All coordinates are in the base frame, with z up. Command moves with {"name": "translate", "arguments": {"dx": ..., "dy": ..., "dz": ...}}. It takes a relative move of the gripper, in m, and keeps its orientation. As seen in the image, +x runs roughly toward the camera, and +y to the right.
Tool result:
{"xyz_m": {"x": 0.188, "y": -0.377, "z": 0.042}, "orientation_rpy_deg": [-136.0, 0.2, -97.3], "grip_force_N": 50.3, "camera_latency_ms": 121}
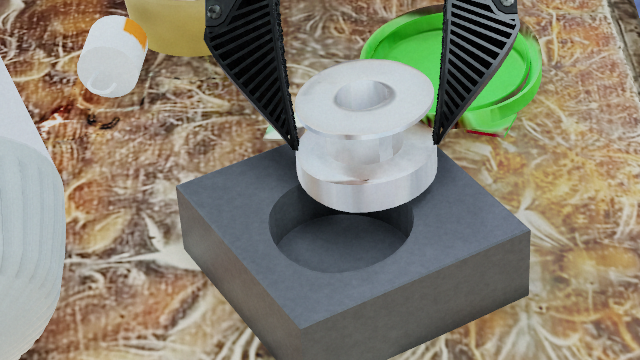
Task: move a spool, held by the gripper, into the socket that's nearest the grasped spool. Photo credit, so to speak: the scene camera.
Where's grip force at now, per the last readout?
50.3 N
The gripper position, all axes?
{"x": 0.188, "y": -0.377, "z": 0.042}
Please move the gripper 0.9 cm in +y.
{"name": "translate", "arguments": {"dx": 0.000, "dy": 0.009, "dz": 0.000}}
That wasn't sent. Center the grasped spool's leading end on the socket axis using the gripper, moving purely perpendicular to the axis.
{"name": "translate", "arguments": {"dx": 0.022, "dy": -0.012, "dz": 0.000}}
